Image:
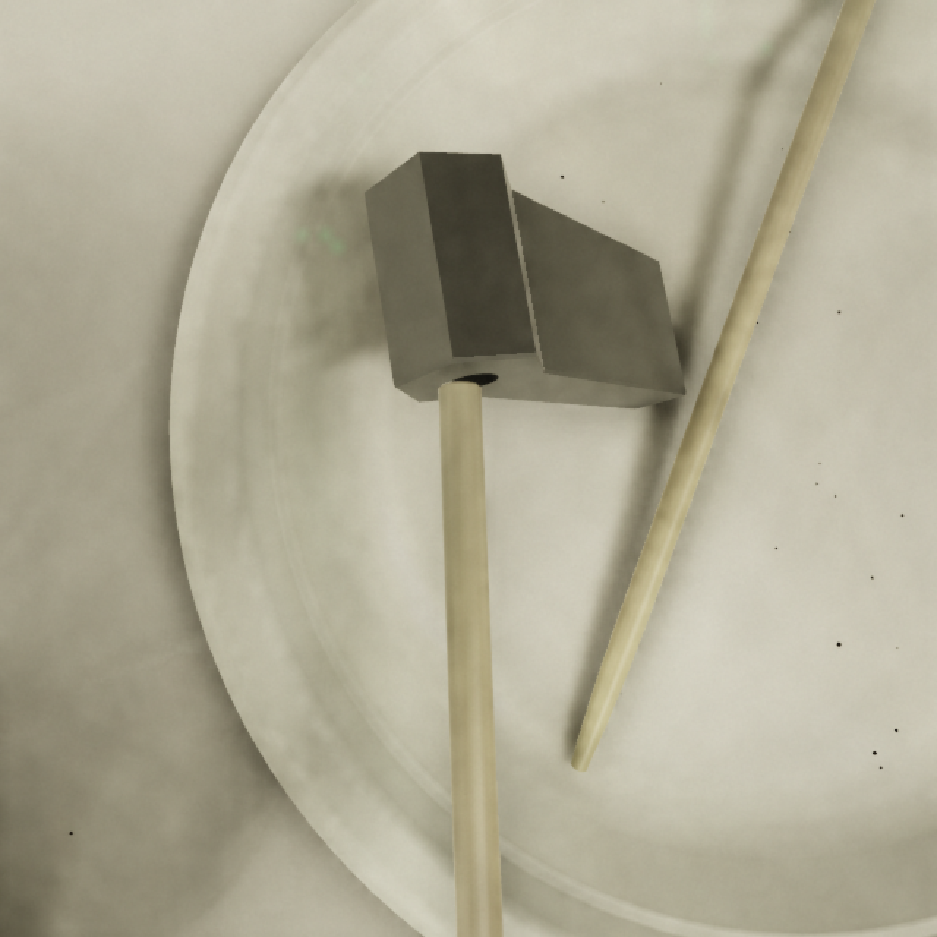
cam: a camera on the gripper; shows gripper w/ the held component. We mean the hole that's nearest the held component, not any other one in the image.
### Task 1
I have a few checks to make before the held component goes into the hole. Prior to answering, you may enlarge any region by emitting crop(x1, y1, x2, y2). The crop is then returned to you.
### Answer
crop(290, 320, 570, 600)
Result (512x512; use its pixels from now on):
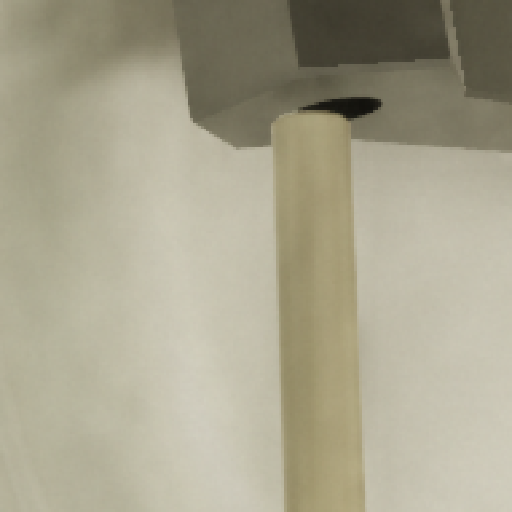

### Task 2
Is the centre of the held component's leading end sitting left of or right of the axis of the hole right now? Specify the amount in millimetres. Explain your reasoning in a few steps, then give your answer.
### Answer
Leading end at [310, 118], hole at [335, 111]
Gap along the axis ≈ 2.4 mm
Pushed straight in, it lands at [305, 85]
Its miss has a component of 25.4 px left
Scale that way ≈ 13.58 px/mm
Offset = 25.4 / 13.58 = 1.9 mm
=> 1.9 mm left

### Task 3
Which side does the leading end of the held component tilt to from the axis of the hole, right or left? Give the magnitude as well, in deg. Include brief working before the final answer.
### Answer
Leading end at [310, 118]
10 mm back along its center line: [315, 260]
If it were straight, that would be at [333, 258]
The difference has a component of 18.3 px left
At about 14.51 px/mm, that's 18.3 / 14.51 = 1.3 mm
Its tail end leans asin(1.3 / 10) = 7° that way, so its leading end points right
=> 7° right

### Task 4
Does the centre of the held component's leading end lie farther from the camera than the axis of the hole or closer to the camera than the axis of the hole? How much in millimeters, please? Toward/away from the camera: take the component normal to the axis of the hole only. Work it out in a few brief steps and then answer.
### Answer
Leading end at [310, 118], hole at [335, 111]
Gap along the axis ≈ 2.4 mm
Pushed straight in, it lands at [305, 85]
Its miss has a component of 30.3 px closer to the camera
Scale that way ≈ 3.44 px/mm
Offset = 30.3 / 3.44 = 8.8 mm
=> 8.8 mm closer
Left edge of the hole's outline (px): [288, 119]
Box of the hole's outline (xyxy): [288, 97, 382, 124]
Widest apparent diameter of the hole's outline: 96 px
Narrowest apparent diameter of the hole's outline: 23 px
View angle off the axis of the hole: 76°
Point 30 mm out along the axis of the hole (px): [400, 500]
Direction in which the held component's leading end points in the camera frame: [-0.04, -0.99, 0.11]
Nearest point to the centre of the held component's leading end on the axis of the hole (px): [340, 140]
